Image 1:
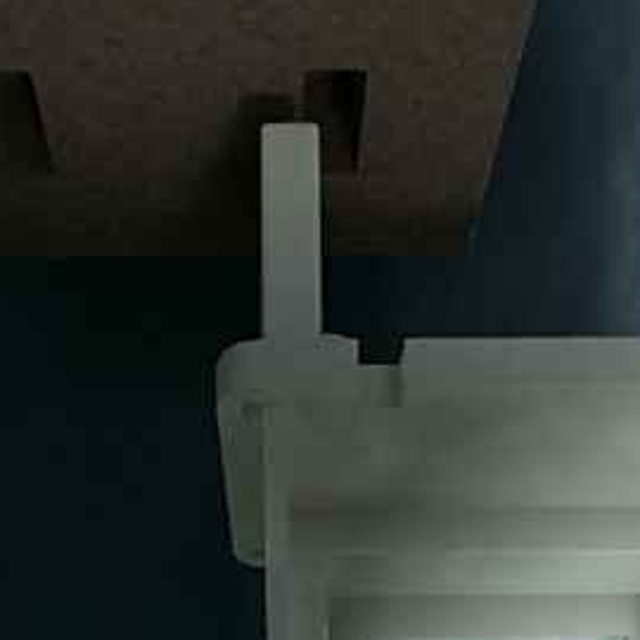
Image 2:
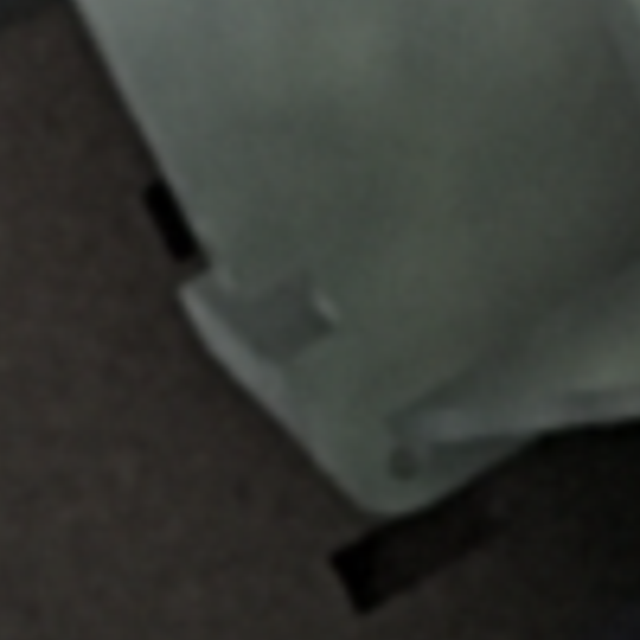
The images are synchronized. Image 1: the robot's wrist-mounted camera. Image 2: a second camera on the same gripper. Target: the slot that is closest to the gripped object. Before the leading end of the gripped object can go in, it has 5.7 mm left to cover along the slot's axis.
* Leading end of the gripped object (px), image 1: [289, 169]
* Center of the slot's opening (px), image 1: [331, 125]
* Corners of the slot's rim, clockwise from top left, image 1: [304, 69], [368, 69], [356, 174], [299, 174]
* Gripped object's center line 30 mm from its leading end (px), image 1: [292, 485]
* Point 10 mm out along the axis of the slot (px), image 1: [335, 223]
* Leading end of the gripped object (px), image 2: [273, 270]
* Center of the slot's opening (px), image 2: [242, 181]
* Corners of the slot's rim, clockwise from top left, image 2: [138, 191], [309, 97], [343, 171], [175, 265]
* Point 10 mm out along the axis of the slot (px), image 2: [287, 220]
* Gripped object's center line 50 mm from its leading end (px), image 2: [622, 569]
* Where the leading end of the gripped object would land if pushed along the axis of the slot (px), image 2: [248, 247]
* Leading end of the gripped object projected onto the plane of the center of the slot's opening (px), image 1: [287, 112]

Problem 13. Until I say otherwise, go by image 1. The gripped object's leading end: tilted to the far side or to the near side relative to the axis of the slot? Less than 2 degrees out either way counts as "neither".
neither

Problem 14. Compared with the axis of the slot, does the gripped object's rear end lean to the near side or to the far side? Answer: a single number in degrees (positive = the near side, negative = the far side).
-1

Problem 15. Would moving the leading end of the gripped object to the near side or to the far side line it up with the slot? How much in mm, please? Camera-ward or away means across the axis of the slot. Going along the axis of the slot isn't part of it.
Far side, 1.8 mm

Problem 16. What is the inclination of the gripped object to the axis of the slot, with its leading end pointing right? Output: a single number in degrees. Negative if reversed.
1

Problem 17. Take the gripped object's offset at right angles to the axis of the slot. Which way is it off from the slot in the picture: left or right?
Left

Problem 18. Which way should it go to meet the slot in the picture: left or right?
Right

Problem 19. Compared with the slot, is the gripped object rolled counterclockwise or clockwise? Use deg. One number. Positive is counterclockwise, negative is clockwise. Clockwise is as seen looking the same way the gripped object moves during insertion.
1

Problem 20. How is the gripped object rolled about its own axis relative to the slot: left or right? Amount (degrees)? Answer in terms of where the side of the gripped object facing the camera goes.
Left, 1 degree
